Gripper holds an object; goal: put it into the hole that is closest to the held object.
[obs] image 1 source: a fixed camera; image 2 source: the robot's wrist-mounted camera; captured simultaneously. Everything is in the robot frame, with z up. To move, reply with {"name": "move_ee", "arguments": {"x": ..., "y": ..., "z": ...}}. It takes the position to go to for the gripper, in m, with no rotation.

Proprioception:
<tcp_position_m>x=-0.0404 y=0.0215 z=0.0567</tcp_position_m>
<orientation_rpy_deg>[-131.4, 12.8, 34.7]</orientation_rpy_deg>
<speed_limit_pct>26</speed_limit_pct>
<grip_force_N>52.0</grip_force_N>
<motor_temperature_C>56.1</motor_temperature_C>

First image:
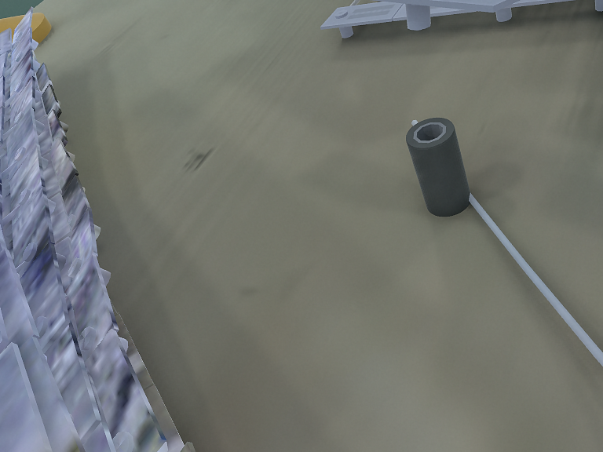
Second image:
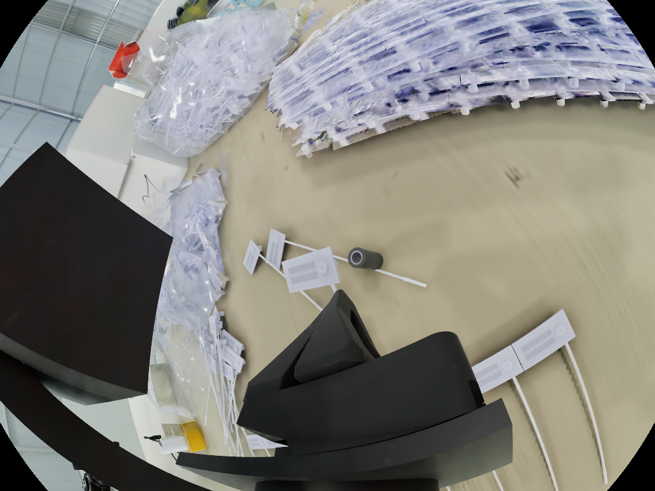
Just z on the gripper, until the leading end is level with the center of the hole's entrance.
{"name": "move_ee", "arguments": {"x": -0.0404, "y": 0.0215, "z": 0.0269}}

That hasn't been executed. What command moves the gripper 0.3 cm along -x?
{"name": "move_ee", "arguments": {"x": -0.0434, "y": 0.0215, "z": 0.0567}}
